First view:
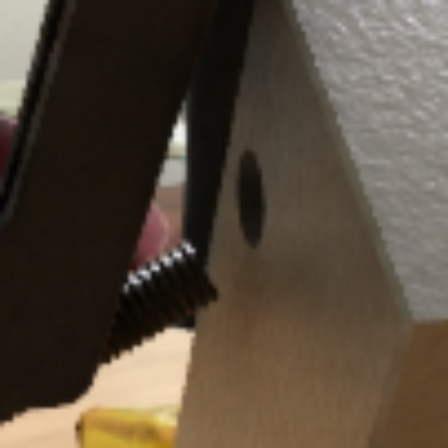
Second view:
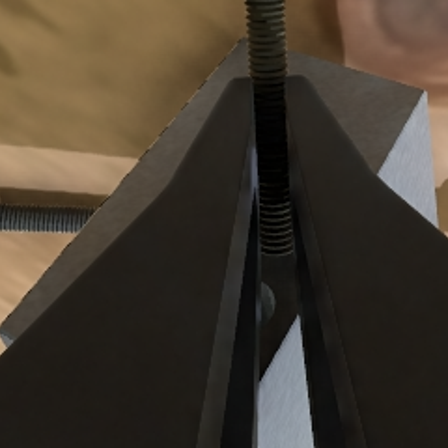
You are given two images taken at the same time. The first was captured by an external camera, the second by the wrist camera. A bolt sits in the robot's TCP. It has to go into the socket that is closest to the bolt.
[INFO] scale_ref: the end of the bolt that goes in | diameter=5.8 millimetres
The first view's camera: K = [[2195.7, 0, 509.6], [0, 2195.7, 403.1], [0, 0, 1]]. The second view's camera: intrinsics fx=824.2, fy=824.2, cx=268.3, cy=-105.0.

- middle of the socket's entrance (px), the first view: (250, 198)
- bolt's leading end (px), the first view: (203, 269)
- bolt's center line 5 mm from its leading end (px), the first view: (150, 300)
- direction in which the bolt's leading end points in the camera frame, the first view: [0.86, -0.51, 0.10]
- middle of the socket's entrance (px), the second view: (246, 306)
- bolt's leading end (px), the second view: (276, 247)
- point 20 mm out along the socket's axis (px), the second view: (219, 213)
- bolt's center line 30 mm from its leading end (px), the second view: (266, 40)
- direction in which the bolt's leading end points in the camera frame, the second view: [0.05, 1.00, 0.04]
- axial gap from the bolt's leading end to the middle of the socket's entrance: 2.6 mm
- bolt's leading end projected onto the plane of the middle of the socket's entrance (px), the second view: (279, 258)
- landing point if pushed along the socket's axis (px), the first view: (234, 267)
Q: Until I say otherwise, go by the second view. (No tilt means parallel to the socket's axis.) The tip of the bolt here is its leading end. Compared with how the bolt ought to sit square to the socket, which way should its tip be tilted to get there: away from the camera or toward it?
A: Away from the camera
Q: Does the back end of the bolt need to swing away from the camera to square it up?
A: No
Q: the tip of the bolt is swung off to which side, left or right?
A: left
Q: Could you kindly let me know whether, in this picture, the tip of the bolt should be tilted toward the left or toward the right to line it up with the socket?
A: The tip should be tilted toward the right.
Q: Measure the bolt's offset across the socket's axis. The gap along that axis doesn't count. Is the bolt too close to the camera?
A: No.
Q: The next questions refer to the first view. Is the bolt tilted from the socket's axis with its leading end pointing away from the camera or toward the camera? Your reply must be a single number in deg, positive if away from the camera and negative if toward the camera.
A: -13
